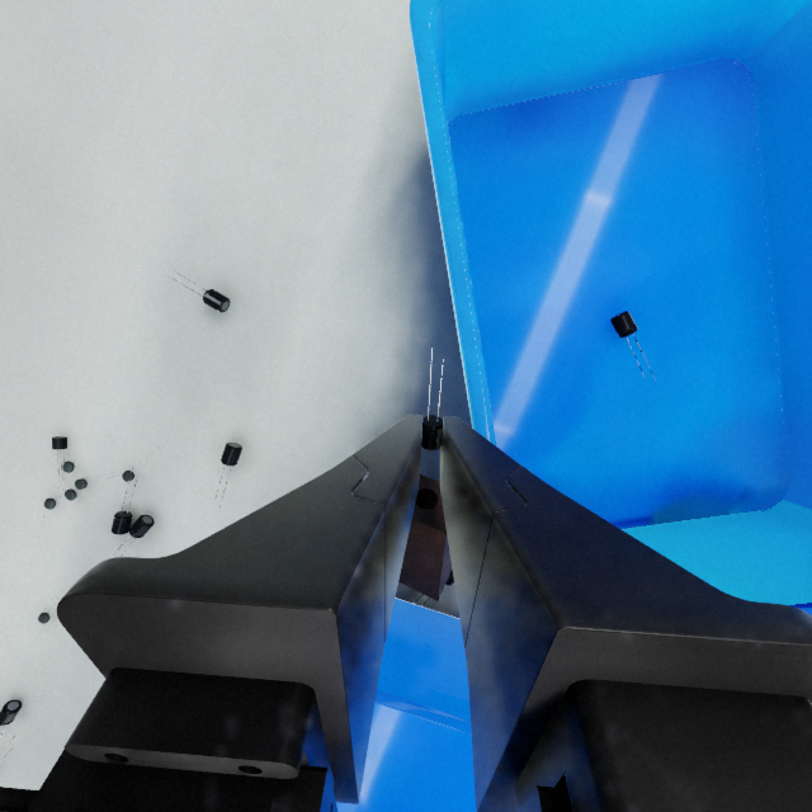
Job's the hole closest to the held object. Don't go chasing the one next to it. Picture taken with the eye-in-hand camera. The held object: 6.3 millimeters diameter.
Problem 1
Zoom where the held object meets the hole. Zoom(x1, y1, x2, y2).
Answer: zoom(340, 340, 560, 560)
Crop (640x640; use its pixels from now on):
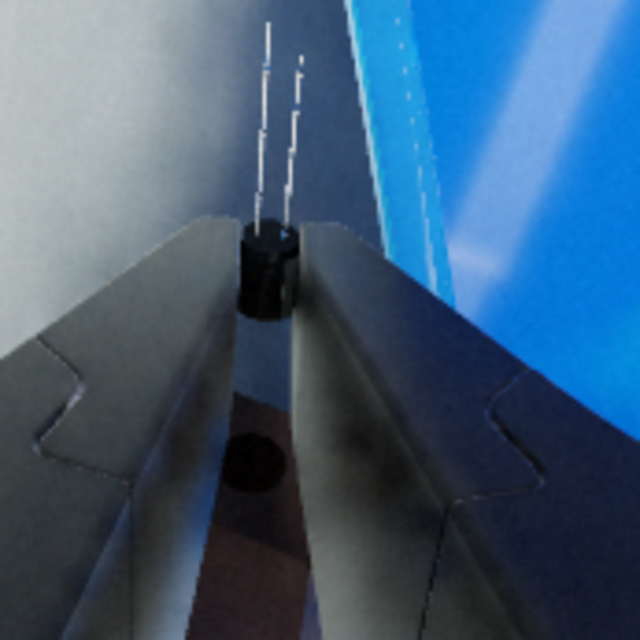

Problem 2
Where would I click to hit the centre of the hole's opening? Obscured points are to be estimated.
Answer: (251, 462)

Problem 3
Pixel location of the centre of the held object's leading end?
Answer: (265, 304)

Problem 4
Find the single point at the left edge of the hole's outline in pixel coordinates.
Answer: (214, 459)

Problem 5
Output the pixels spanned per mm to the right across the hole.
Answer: 9.6

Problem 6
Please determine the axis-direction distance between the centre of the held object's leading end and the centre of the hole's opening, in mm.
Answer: 22

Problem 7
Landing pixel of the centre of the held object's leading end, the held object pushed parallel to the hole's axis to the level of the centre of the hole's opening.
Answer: (254, 451)

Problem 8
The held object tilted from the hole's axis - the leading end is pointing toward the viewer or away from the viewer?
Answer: Toward

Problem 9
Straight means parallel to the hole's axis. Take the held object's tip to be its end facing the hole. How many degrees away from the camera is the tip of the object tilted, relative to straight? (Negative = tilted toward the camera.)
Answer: -7.1°

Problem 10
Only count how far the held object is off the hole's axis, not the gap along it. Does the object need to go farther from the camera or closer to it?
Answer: Closer to the camera, by 2 mm.

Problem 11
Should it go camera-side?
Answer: Yes.
